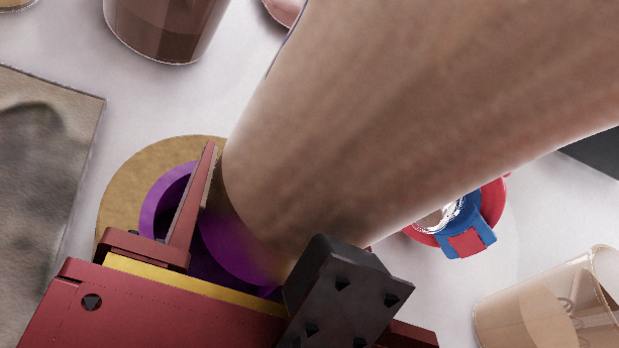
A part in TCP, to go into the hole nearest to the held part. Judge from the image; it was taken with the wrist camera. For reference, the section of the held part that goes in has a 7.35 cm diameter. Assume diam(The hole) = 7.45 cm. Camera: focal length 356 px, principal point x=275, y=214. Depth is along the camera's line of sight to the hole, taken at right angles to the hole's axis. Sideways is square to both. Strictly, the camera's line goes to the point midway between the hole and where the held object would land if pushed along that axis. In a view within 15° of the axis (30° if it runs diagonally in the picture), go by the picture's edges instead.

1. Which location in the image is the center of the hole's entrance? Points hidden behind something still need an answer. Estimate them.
x=229, y=231

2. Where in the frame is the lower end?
x=260, y=223

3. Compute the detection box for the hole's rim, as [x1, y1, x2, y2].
[153, 169, 292, 304]

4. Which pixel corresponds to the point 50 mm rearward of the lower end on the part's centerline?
x=310, y=175

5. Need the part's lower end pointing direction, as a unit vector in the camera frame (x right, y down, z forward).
[-0.46, 0.43, 0.78]

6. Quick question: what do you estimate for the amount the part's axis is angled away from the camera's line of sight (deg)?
36°

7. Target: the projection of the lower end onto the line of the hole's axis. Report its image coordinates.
x=230, y=230

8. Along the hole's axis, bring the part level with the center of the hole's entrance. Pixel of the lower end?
x=259, y=224

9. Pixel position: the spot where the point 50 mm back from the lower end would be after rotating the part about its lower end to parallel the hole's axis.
x=309, y=174

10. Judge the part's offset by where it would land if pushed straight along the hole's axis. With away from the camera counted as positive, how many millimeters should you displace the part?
-16.0 mm

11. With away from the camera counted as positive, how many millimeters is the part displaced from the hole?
16.0 mm
